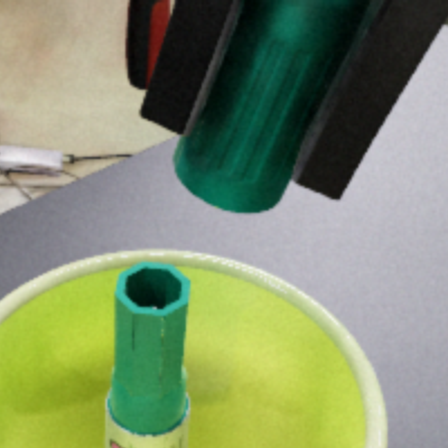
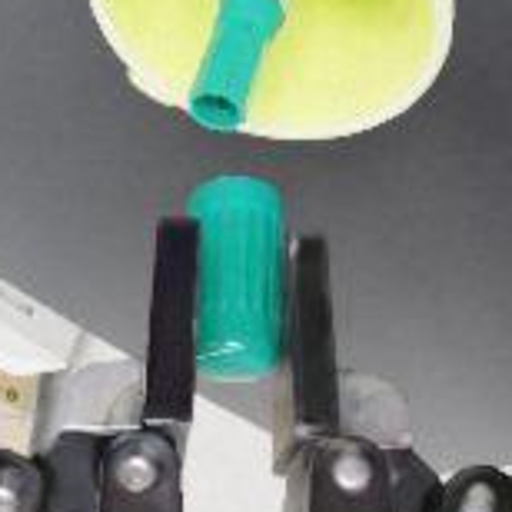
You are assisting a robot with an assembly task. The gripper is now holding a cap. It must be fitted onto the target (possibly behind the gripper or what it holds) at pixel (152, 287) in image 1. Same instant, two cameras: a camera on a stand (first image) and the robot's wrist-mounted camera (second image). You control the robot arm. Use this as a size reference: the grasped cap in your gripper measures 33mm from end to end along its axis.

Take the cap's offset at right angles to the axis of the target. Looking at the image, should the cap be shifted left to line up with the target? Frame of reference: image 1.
Yes

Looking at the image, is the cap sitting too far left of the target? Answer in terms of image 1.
No

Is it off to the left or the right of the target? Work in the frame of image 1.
right

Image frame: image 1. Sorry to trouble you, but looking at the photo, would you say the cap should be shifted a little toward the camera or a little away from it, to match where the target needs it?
toward

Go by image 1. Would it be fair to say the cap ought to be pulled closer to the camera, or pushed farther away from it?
pulled

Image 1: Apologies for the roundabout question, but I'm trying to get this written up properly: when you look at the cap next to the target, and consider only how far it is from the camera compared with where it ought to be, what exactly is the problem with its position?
It's too far from the camera

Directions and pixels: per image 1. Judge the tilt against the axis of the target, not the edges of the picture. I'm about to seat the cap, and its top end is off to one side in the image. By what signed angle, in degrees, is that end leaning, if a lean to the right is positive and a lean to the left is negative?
14°

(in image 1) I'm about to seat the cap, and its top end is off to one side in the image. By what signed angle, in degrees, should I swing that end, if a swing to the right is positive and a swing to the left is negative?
-14°
